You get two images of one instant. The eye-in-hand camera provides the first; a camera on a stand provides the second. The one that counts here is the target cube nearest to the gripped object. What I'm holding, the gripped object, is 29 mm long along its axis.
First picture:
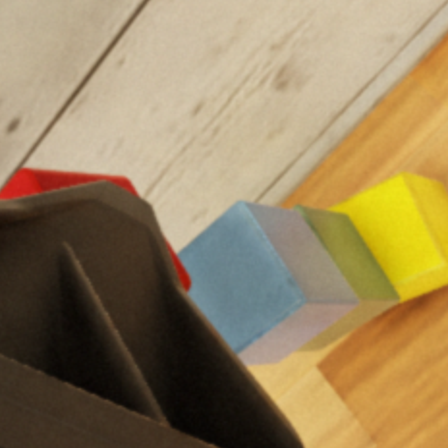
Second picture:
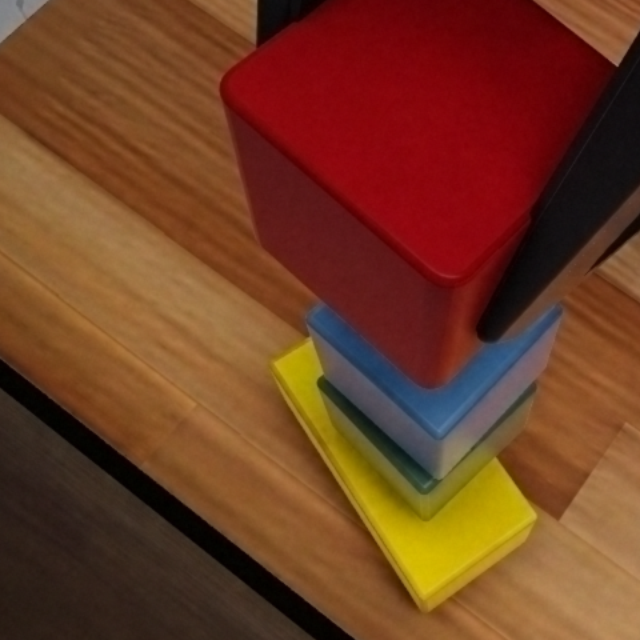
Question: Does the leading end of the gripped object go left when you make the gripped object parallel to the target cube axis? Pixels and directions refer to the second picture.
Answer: no
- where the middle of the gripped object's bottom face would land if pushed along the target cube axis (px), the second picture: [427, 338]
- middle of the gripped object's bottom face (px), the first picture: [116, 268]
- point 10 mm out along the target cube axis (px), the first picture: [202, 282]
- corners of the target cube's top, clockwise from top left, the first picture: [157, 269], [238, 197], [305, 300], [214, 370]
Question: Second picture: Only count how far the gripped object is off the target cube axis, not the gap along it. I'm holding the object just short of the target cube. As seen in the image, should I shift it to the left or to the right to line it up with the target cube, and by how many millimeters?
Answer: To the right, 1 mm
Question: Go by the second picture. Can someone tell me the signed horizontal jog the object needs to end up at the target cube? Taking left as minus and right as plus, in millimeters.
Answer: +1 mm
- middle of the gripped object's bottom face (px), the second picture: [424, 234]
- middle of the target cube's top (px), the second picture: [435, 312]
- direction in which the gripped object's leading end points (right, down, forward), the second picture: [-0.16, 0.41, 0.90]
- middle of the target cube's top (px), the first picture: [226, 283]
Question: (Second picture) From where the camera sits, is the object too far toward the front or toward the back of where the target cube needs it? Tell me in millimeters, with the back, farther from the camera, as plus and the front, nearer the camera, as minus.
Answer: -4 mm
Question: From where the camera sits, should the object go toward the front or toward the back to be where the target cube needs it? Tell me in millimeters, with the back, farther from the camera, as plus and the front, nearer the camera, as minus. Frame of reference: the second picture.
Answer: +4 mm
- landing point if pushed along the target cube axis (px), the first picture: [211, 274]
